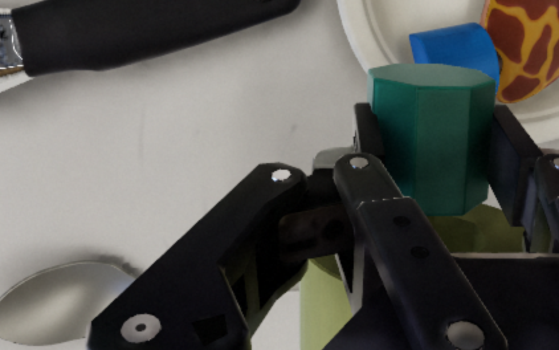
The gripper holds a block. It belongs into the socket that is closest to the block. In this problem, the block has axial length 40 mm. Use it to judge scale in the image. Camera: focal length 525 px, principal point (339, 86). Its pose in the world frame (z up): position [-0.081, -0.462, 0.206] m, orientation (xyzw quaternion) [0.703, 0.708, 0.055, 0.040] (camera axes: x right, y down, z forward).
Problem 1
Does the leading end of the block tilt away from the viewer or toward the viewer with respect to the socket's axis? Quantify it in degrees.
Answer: Away, 5°
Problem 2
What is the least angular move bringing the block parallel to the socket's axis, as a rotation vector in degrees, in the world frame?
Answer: [0, -5, 0]
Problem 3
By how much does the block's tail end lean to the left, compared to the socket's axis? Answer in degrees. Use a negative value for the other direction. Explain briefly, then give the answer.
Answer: Leading end at (423, 191)
30 mm back along its center line: (428, 104)
If it were straight, that would be at (426, 102)
The difference has a component of 1.9 px to the right
At about 3.15 px/mm, that's 1.9 / 3.15 = 0.6 mm
Its tail end leans asin(0.6 / 30) = 1° that way, so its leading end points to the left
Answer: -1
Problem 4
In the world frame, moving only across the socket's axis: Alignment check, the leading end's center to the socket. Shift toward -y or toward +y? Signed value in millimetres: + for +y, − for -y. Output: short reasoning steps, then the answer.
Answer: Move to the right ≈ -0.3 mm, along [0.00, 0.98, 0.19]
Move away from the viewer ≈ -0.5 mm, along [0.00, 0.19, -0.98]
y: -0.3 × 0.98 + -0.5 × 0.19 = -0.4 mm
Answer: -0.4
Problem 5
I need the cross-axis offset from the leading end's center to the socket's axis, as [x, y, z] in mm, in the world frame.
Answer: [0.0, -0.4, 0.4]
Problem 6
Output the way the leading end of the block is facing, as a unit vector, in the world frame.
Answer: [1.00, 0.00, -0.09]
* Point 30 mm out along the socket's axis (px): (424, 145)
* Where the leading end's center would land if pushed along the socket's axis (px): (422, 232)
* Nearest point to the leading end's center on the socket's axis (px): (422, 191)
